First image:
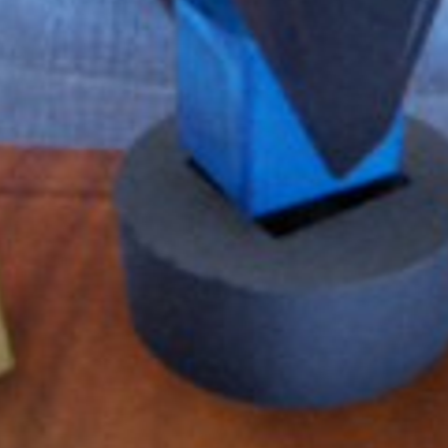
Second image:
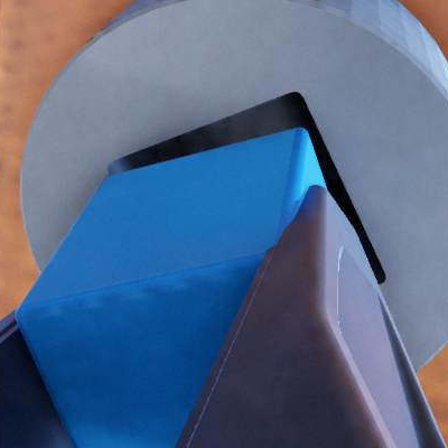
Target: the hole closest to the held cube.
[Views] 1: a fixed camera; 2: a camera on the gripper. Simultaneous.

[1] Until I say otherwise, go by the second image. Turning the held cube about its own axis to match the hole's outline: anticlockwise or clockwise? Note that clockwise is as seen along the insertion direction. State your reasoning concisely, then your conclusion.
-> Across its leading end, its midline runs from (140, 268) to (340, 224)
Matched to the hole, that would run from (144, 278) to (335, 213)
So it's rolled about 6° clockwise
Final answer: Anticlockwise

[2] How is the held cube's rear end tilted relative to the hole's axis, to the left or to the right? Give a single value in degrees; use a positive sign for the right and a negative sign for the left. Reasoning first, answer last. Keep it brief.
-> Leading end at (237, 247)
20 mm back along its center line: (210, 347)
If it were straight, that would be at (210, 346)
The difference has a component of 0.1 px to the right
At about 9.12 px/mm, that's 0.1 / 9.12 = 0.0 mm
Its rear end leans asin(0.0 / 20) = 0° that way
Final answer: 0

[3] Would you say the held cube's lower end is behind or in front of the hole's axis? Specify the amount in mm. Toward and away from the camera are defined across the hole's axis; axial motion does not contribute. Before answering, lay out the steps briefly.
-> The second image: leading end at (237, 247), hole at (245, 223)
The first image: leading end at (284, 156), hole at (296, 170)
Let g be the gap along the axis, d the offset away from the second image's camera, and s the offset to the right in the second image
s ≈ -0.3 mm
In the second image it looks 3.3 mm out along the axis: 0.52 g + 0.85 d = 3.3
In the first image it looks 2.4 mm out along the axis: 0.85 g + 0.01 d - 0.53 s = 2.4
Solving: g = 2.6 mm, d = 2.3 mm
Final answer: 2.3 mm behind

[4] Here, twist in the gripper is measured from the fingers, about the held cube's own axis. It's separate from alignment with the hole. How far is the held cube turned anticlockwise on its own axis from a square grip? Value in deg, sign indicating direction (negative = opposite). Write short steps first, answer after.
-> Across its leading end, its midline runs from (140, 268) to (340, 224)
Square in the fingers, that would run from (143, 276) to (336, 215)
So it's rolled about 5° clockwise
Final answer: -5
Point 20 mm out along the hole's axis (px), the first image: (300, 68)
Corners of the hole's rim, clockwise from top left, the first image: (181, 159), (314, 115), (415, 181), (275, 240)
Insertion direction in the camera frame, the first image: [-0.07, 0.86, 0.50]
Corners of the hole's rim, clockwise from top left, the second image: (103, 164), (299, 89), (389, 282), (198, 341)
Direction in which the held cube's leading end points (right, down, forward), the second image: [0.15, -0.28, 0.95]
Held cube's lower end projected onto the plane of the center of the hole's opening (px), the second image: (239, 236)
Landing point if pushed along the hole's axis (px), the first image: (283, 169)

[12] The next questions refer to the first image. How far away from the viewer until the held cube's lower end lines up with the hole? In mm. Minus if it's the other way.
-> -0.3
